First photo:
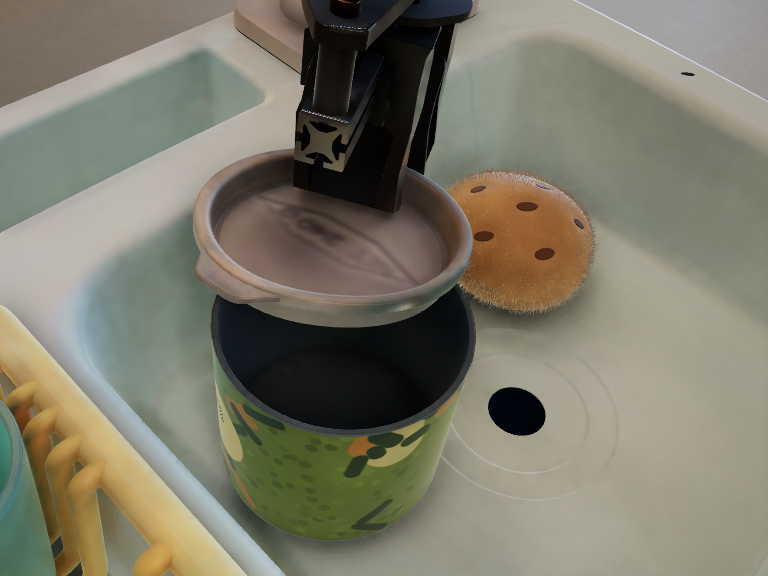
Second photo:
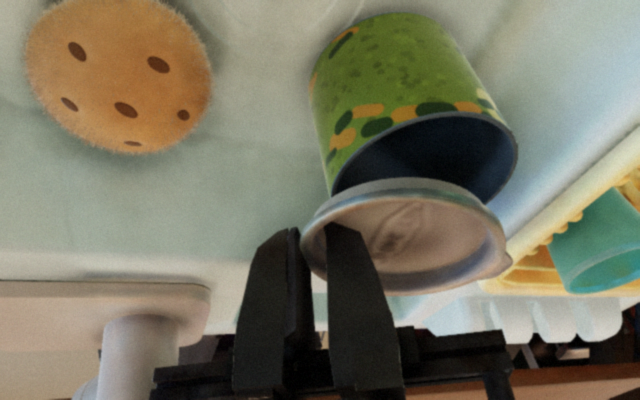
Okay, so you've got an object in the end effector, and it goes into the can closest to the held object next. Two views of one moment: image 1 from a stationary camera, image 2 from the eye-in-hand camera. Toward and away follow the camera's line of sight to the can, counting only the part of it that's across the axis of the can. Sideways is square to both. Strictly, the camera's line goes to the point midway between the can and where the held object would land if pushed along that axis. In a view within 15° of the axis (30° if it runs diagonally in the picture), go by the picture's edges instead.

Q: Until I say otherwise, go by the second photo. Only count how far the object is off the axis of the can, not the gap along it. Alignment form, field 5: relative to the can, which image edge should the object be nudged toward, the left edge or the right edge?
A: Right edge
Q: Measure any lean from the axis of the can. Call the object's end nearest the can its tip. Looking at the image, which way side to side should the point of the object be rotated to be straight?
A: Left
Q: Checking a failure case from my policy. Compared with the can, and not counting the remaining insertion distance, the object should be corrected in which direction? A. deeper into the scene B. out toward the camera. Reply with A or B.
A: B
